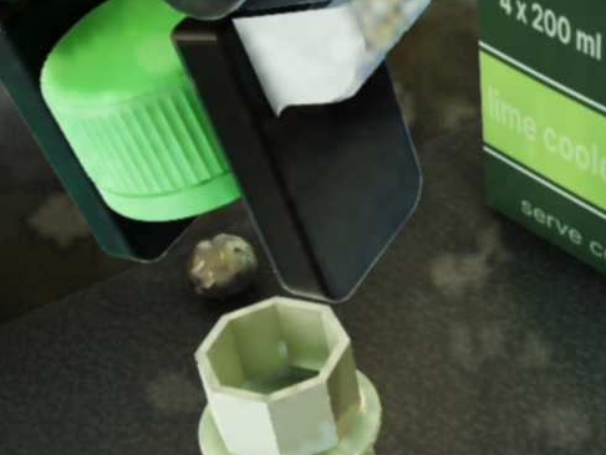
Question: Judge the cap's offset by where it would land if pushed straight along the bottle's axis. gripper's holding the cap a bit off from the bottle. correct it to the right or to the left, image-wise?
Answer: to the right
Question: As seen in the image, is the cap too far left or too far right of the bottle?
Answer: Too far left
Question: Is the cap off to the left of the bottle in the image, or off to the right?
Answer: It's off to the left.
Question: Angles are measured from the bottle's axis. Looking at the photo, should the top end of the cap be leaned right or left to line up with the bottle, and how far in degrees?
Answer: Right, 12°
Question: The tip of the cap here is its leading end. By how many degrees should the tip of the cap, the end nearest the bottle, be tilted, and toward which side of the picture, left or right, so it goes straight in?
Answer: 12° to the left
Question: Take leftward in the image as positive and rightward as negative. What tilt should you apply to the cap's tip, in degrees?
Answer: 12°
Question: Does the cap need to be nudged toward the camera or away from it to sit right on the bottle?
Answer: Away from it
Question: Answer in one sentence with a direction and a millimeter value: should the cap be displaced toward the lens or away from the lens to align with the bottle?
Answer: It should be displaced 2 mm away from the lens.
